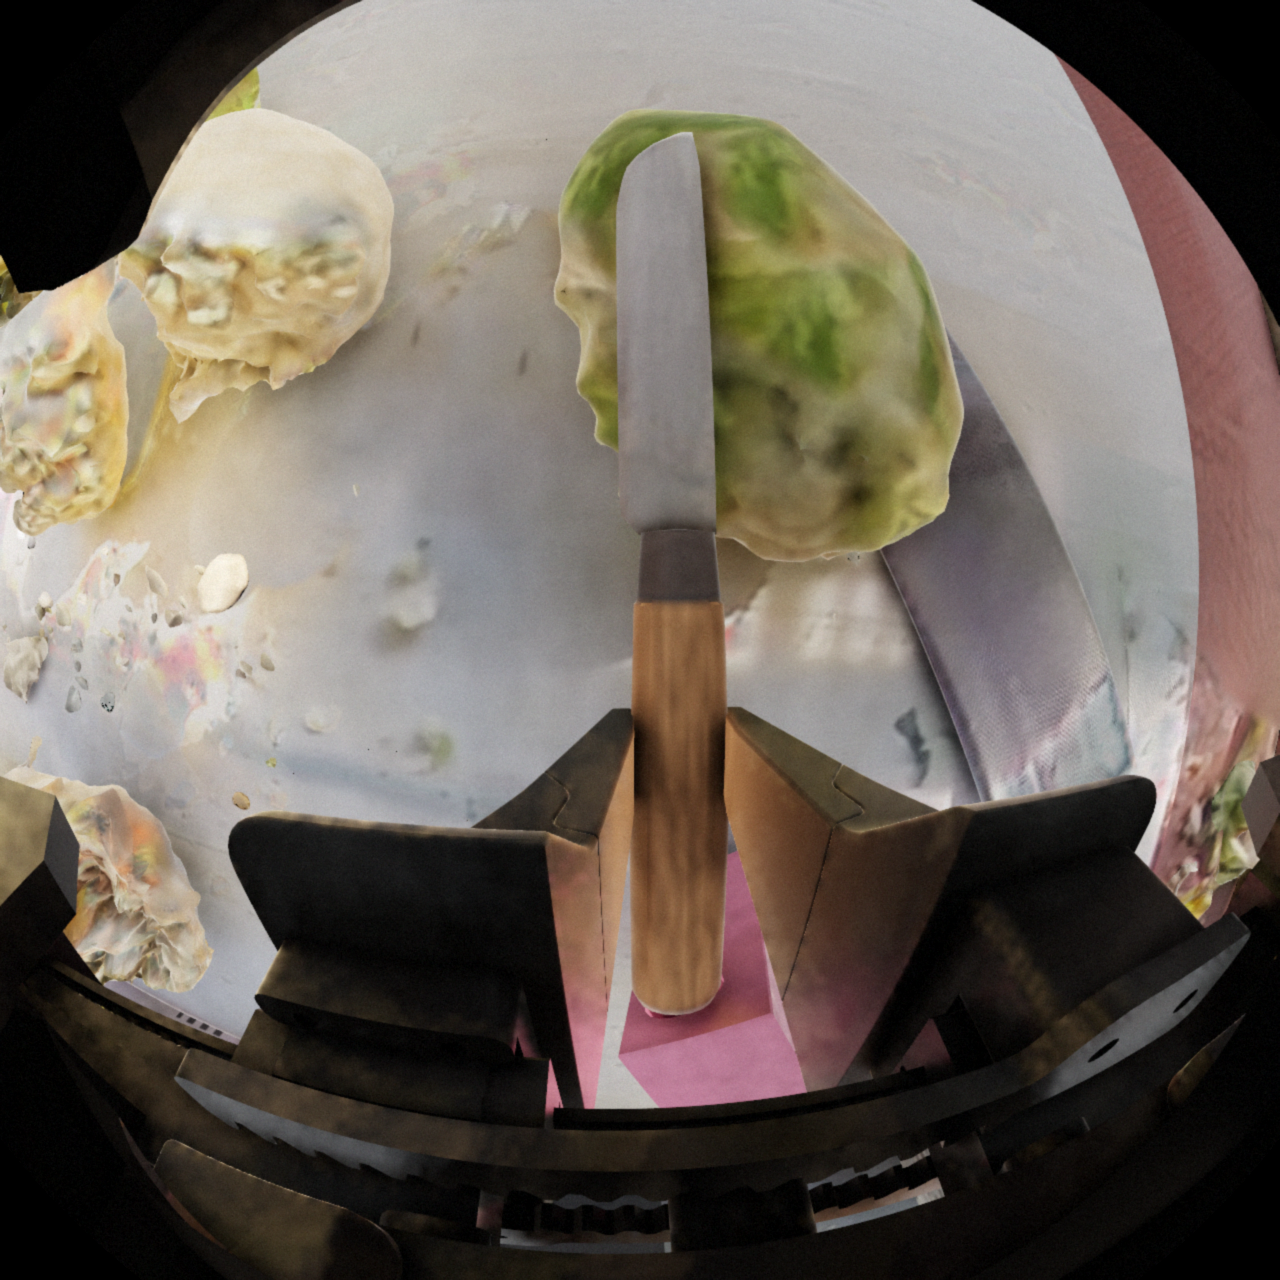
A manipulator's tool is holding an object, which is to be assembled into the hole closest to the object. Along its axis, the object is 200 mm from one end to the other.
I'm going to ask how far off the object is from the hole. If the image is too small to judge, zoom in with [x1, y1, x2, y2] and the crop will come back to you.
[460, 800, 840, 1180]
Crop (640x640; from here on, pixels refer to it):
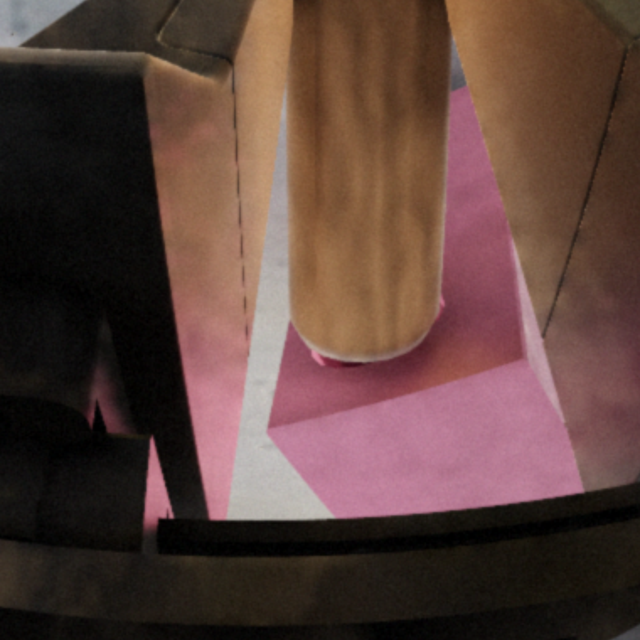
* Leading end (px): (363, 335)
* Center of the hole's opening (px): (376, 326)
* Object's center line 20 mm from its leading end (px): (365, 235)
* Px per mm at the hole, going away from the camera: 3.7
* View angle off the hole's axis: 53.5°
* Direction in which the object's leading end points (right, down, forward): [0.02, 0.99, 0.15]
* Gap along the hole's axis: 4.7 mm
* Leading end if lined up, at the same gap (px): (364, 306)
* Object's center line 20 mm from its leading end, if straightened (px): (302, 239)
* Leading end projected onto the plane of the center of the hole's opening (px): (376, 355)

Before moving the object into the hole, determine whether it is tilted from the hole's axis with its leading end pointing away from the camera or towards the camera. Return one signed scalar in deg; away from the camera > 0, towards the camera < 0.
+13.7

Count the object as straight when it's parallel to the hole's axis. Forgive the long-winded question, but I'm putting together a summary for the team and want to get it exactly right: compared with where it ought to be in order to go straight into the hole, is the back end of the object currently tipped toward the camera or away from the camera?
Toward

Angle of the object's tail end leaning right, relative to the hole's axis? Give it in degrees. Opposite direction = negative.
+22.0

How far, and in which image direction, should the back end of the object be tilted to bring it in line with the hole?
22.0° to the left

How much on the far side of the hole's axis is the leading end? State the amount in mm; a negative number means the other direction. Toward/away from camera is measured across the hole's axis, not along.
-6.5

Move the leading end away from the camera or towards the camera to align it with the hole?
Away
